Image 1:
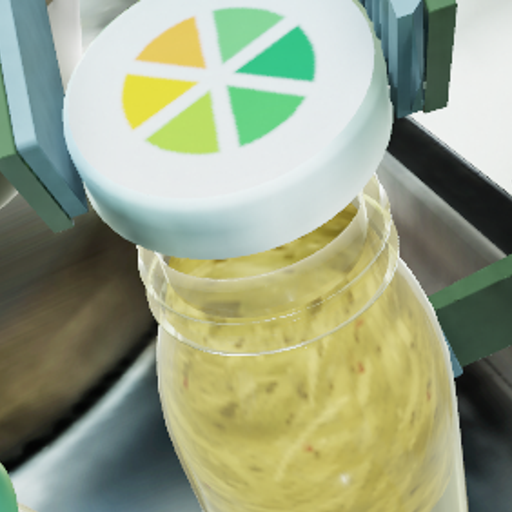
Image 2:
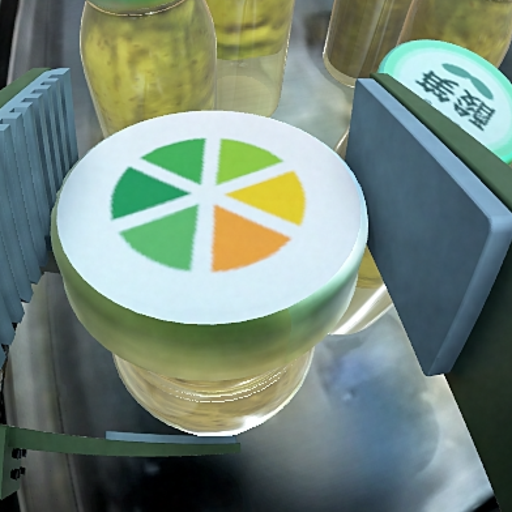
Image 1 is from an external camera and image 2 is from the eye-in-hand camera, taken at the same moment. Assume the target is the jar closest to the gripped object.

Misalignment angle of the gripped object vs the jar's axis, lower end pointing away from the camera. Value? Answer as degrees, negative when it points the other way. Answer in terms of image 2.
-16.5

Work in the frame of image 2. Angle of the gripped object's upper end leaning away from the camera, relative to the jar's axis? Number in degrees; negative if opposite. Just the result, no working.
16.5

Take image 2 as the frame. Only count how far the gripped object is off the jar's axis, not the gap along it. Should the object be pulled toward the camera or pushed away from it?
pulled

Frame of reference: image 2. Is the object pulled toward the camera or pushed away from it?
pushed
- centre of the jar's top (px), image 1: (251, 204)
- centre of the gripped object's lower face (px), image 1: (230, 131)
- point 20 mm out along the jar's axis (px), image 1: (223, 106)
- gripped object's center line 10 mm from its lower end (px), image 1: (218, 88)
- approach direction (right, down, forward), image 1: [0.30, 0.69, 0.65]
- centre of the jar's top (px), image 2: (210, 281)
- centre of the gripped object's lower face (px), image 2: (209, 246)
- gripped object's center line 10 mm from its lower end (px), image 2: (208, 205)
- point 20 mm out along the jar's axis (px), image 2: (209, 240)
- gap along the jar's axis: 15.7 mm
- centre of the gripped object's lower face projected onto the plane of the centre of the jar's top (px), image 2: (210, 277)
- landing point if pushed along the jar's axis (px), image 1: (252, 207)

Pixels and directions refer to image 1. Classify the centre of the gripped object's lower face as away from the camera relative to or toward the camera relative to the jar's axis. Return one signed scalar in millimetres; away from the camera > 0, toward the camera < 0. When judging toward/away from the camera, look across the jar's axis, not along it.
-0.9

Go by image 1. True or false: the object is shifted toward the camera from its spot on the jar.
True
